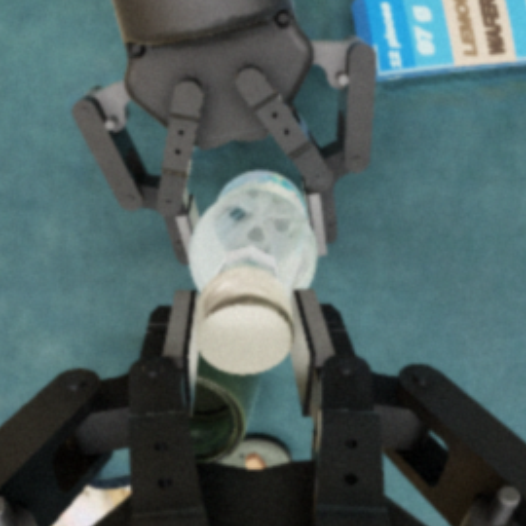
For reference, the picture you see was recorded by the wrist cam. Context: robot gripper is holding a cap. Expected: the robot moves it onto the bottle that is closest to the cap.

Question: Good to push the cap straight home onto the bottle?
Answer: Not yet. Swing the cap's back end 9° left and 16° to the near side, pivoting on its leading end. Then guide it straight on.
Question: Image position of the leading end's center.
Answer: [243, 304]
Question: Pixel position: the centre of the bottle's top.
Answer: [246, 289]
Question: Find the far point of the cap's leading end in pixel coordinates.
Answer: [234, 337]
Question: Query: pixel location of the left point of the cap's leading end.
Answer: [198, 299]
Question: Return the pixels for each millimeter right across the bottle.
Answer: 2.8
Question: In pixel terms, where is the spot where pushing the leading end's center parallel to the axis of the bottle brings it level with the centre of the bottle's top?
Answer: [246, 290]
